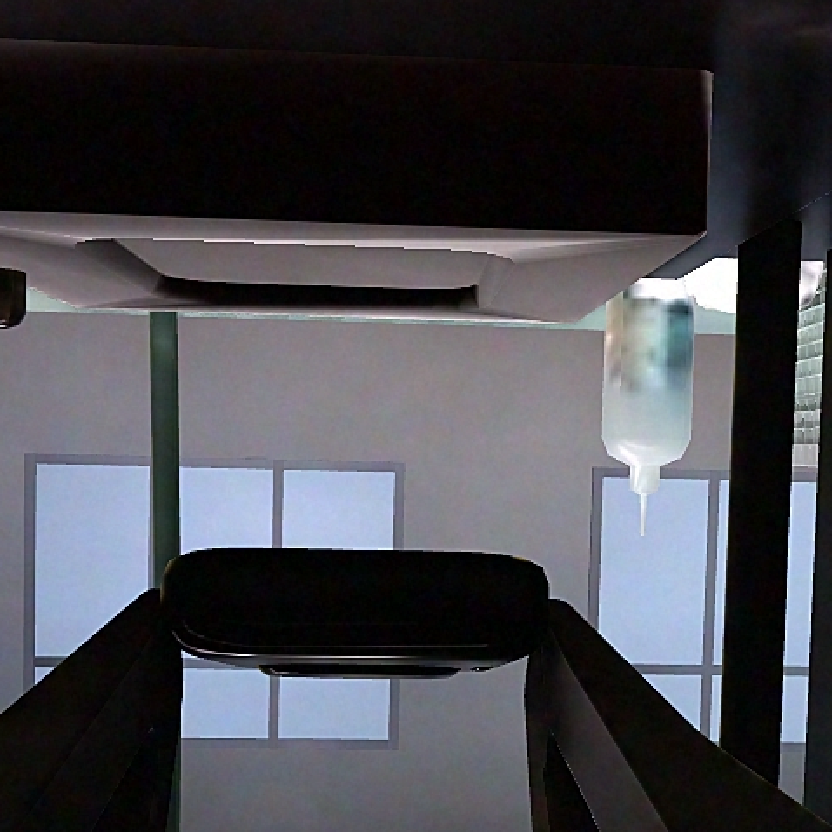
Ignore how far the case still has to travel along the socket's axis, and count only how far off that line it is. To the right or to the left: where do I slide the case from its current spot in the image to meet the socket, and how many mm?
To the left, 6.8 mm
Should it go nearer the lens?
No
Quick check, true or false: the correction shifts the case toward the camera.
False
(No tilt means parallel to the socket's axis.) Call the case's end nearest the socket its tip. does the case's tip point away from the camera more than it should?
yes
